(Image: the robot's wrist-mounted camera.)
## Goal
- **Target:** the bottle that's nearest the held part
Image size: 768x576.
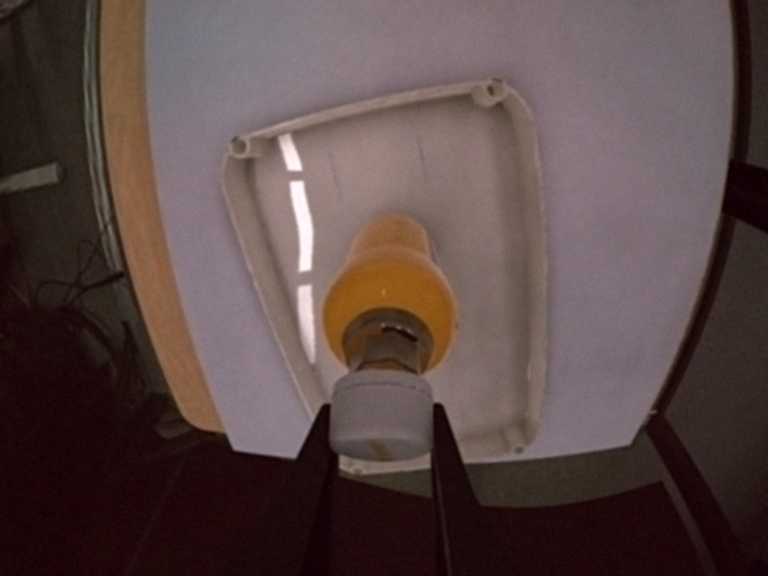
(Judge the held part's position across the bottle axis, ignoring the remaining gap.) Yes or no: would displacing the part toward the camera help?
No

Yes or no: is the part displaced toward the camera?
Yes

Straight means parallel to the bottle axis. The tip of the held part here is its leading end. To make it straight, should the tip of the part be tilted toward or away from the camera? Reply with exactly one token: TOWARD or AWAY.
AWAY

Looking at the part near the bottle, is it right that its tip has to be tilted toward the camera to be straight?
No

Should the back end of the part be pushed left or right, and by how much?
Left, 2.4°
